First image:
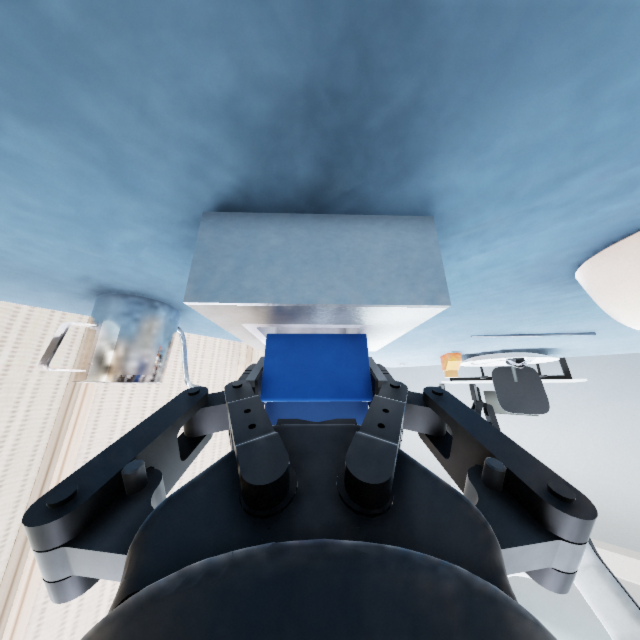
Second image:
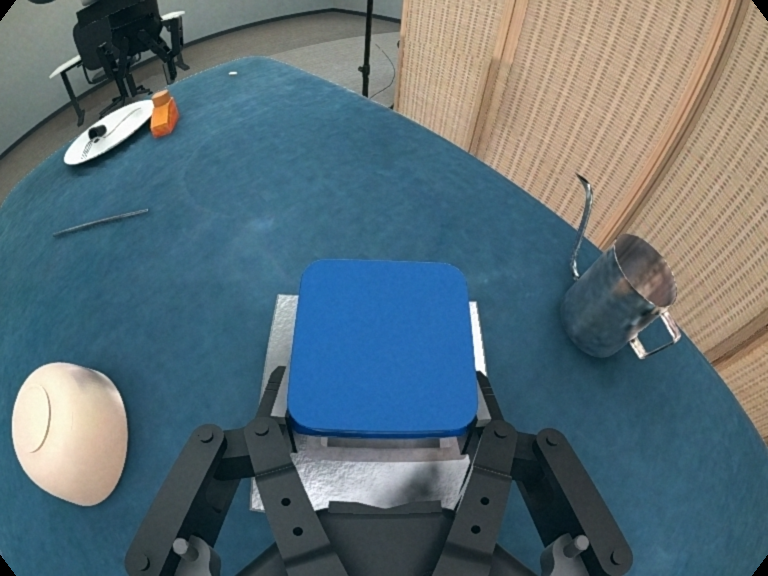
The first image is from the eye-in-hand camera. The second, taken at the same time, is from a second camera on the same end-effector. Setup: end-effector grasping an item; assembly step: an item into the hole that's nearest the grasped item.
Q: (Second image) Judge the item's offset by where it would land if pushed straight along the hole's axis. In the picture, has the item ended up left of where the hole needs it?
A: Yes

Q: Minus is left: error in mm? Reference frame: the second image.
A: -5.6 mm

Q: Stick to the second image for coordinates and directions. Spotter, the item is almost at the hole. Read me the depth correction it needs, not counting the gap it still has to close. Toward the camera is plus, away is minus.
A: +2.8 mm

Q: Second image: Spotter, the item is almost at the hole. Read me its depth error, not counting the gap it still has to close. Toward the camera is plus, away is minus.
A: -2.8 mm

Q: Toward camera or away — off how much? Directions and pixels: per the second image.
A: 2.8 mm away from the camera.

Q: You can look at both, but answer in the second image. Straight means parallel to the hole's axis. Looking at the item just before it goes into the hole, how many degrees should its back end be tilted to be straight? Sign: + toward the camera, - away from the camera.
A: -5°

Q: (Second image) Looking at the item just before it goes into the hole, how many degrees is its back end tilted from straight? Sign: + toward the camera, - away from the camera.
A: +5°

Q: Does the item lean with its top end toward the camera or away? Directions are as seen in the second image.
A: toward
